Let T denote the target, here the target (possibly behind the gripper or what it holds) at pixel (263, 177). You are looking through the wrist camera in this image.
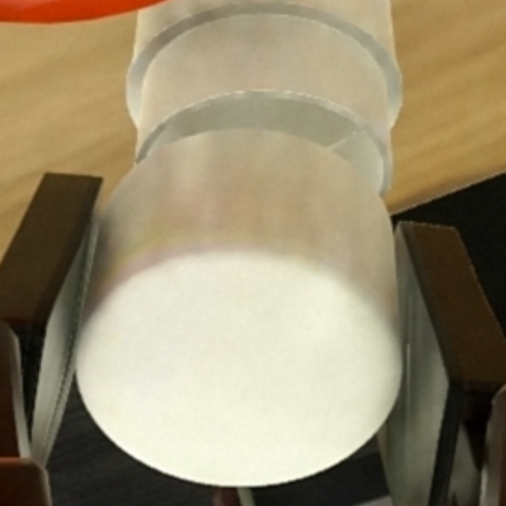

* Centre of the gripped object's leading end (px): (246, 248)
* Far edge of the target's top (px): (261, 253)
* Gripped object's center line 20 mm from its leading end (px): (238, 381)
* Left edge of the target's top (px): (132, 175)
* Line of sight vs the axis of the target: 52°
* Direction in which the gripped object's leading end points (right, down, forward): [-0.03, -0.51, 0.86]
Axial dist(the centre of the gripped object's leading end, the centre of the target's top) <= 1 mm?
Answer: No
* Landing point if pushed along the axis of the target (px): (248, 185)
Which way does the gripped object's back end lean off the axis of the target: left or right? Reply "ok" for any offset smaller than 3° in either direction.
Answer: ok
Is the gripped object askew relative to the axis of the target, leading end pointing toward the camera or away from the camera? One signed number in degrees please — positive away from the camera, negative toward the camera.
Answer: 15
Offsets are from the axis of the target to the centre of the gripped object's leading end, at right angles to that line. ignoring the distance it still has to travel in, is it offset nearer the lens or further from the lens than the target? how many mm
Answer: further from the lens, 1.5 mm
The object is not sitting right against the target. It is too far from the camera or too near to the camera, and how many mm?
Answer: Too far from the camera, by 1.5 mm.
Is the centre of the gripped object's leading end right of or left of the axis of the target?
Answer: Left
